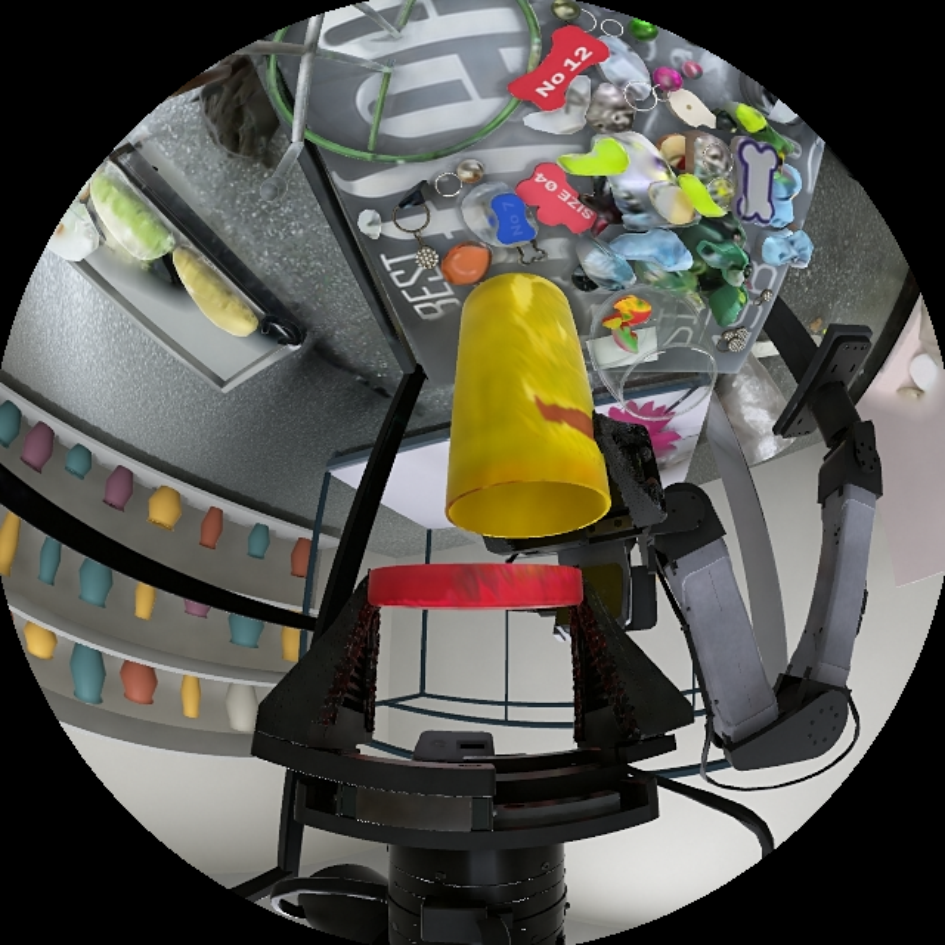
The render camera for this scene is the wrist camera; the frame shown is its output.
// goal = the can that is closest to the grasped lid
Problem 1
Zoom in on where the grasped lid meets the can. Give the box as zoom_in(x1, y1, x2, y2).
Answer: zoom_in(210, 240, 760, 790)
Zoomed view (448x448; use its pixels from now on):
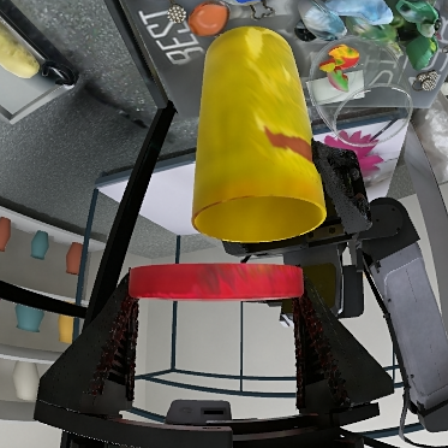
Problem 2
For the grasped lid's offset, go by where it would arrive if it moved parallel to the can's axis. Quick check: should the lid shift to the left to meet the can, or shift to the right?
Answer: It should shift to the right.
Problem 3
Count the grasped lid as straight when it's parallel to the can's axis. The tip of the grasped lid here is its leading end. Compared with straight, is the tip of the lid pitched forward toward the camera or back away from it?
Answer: The tip is pitched forward toward the camera.
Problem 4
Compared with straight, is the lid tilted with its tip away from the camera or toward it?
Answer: It's tilted with its tip toward the camera.
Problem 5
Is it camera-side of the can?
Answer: Yes.
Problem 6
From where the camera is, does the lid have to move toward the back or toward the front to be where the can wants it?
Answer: back
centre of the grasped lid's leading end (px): [216, 275]
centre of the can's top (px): [259, 223]
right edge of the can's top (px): [324, 221]
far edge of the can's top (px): [255, 242]
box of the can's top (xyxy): [191, 194, 326, 242]
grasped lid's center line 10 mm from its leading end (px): [216, 294]
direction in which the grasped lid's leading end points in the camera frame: [0.00, -0.91, 0.41]
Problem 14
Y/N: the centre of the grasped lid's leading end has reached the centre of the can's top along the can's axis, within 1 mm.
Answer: no
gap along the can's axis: 3.41 cm
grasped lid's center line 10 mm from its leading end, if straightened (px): [215, 294]
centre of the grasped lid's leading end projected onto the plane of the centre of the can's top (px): [217, 214]
